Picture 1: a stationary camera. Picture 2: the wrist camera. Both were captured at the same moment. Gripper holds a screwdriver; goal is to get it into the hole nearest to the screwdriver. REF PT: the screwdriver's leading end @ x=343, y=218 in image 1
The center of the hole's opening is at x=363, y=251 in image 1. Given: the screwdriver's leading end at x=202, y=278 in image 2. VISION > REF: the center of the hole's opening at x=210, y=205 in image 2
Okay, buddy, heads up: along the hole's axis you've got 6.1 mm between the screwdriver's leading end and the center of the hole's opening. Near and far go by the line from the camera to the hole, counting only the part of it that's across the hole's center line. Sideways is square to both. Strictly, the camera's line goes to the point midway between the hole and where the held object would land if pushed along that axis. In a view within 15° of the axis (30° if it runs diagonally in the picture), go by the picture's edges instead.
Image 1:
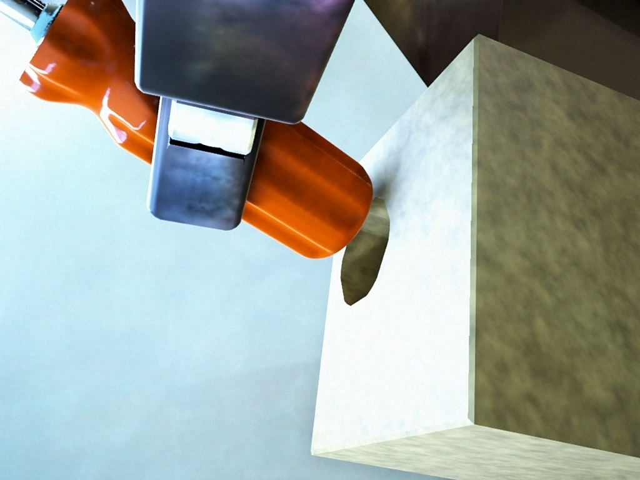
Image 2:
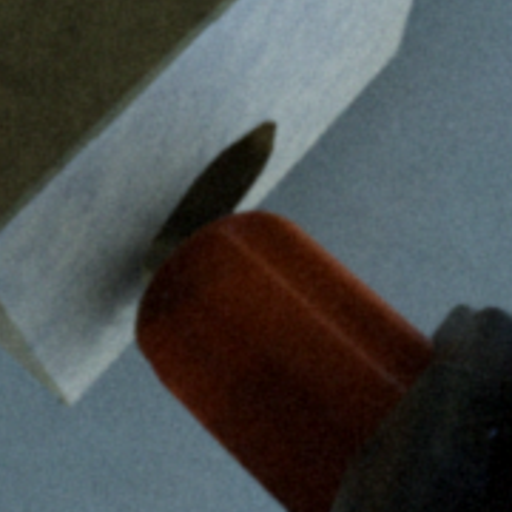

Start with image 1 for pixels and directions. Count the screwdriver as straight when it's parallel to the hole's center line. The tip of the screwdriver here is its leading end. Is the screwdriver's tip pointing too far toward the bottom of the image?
Yes
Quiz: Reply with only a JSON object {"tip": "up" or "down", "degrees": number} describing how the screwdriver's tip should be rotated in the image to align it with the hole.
{"tip": "up", "degrees": 15}
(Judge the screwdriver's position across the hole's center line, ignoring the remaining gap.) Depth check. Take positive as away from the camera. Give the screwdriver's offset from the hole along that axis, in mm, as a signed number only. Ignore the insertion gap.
+6
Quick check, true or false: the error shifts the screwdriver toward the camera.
False
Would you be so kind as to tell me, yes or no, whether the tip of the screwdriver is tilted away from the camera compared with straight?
Yes
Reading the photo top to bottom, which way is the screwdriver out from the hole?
Toward the top
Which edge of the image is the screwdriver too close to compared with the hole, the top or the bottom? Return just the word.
top
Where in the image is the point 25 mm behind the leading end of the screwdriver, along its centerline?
x=272, y=171
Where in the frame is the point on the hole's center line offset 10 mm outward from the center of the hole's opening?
x=329, y=241
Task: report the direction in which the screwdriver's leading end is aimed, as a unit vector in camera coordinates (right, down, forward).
[0.75, 0.47, 0.47]
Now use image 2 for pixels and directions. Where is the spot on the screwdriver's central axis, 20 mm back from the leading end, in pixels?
x=295, y=368
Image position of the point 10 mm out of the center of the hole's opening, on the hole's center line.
x=263, y=248
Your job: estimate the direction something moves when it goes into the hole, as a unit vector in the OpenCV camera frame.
[-0.78, -0.59, 0.22]
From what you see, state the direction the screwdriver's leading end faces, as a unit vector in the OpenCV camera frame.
[-0.69, -0.51, 0.51]
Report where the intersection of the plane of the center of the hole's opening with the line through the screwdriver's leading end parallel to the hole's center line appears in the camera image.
x=170, y=252
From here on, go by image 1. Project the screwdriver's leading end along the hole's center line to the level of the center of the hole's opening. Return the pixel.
x=363, y=224
